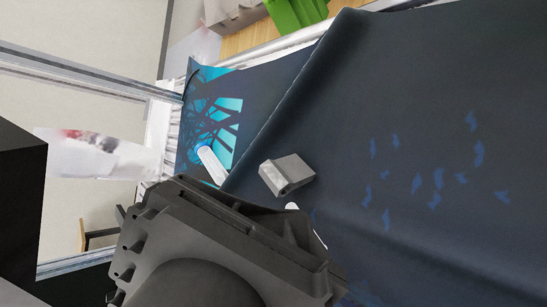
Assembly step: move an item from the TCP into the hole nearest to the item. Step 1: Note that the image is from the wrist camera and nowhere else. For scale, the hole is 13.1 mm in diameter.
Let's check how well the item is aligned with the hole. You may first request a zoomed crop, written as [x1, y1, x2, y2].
[230, 150, 330, 250]
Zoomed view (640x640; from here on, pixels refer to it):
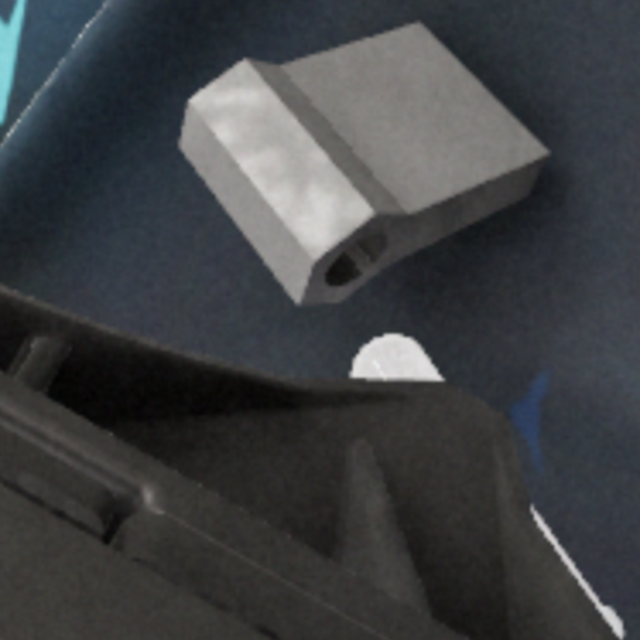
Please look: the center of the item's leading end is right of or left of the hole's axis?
left
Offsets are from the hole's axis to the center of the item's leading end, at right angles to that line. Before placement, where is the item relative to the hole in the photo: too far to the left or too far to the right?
It's too far to the left.
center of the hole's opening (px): (357, 260)
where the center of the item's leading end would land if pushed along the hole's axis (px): (325, 284)
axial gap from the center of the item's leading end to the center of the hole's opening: 14 mm
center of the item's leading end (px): (374, 348)
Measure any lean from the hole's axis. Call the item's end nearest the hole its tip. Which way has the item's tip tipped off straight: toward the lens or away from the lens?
Away from the lens, by 15°.
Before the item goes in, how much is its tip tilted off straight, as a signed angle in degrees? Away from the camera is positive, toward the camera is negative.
+15°
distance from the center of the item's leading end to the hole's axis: 7 mm
